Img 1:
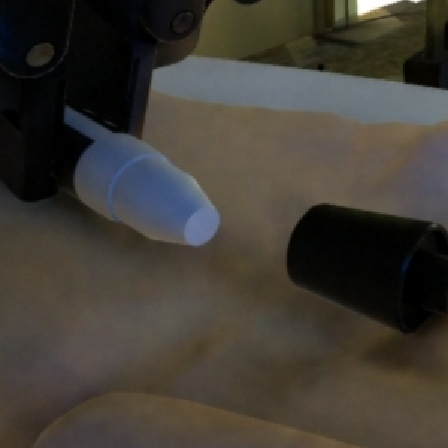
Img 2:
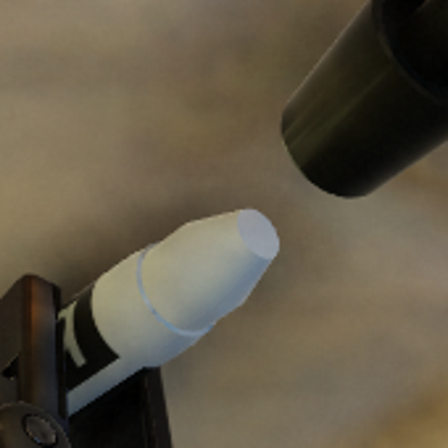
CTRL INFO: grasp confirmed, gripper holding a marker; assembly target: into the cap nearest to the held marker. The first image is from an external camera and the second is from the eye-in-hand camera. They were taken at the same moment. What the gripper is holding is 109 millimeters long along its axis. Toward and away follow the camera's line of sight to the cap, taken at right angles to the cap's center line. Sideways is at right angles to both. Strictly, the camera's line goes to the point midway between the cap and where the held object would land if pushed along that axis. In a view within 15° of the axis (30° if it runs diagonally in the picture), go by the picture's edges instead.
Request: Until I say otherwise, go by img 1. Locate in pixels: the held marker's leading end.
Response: [202, 226]

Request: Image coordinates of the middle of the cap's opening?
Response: [312, 245]

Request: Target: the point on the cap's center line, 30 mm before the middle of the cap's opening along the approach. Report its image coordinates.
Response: [184, 207]

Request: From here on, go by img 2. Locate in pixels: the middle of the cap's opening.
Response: [331, 145]

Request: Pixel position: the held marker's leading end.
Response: [258, 233]

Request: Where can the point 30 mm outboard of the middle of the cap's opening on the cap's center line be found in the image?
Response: [216, 252]

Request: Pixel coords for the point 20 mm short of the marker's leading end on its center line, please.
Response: [170, 294]

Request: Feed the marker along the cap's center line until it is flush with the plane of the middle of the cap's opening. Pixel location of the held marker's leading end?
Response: [350, 149]

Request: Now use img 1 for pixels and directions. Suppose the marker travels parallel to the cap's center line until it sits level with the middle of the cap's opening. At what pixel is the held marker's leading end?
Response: [303, 257]

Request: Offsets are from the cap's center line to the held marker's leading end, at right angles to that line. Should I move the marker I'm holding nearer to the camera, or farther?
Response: I should move it farther.

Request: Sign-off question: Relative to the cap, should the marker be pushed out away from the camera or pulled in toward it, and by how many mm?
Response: Out away from the camera, 1.7 mm

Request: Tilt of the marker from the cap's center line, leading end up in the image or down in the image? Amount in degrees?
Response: 11° down

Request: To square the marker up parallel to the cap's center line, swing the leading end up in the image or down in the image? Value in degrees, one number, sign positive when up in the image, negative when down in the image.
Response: 11

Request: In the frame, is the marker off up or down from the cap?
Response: down

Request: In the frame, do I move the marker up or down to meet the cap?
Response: up

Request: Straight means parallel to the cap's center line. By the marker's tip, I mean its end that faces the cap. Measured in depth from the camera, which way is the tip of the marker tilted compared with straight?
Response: Toward the camera
